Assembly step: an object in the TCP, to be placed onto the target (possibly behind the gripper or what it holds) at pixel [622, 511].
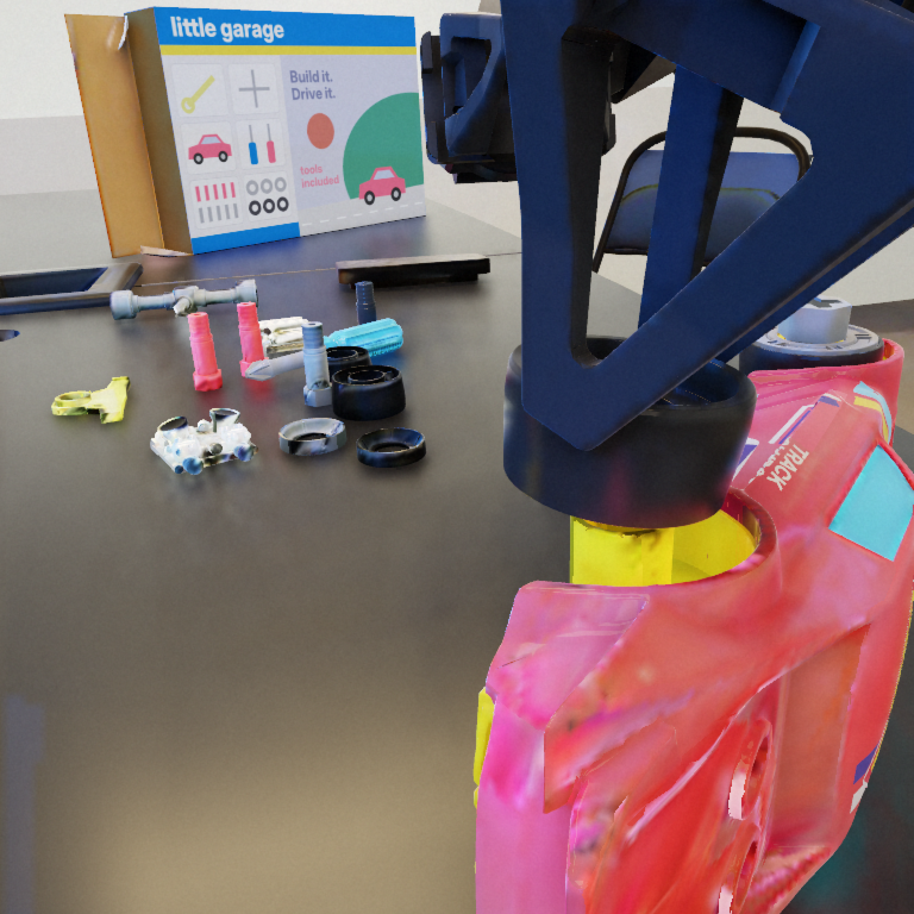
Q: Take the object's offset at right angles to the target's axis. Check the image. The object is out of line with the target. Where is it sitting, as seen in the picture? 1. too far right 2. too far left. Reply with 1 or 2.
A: 2

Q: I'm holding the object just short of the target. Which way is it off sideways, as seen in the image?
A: Left.

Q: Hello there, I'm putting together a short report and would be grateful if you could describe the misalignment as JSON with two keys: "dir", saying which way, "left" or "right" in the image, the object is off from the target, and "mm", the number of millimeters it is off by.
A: {"dir": "left", "mm": 2.2}

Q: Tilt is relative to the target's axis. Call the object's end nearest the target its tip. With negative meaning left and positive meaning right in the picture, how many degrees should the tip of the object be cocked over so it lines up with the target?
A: 7.9°

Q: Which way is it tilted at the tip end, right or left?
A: left

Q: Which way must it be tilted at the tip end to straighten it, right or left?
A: right

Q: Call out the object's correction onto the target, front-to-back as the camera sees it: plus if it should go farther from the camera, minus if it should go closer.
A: -6.7 mm

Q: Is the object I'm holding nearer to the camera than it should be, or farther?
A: It's farther than it should be.

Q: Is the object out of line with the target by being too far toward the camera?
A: No
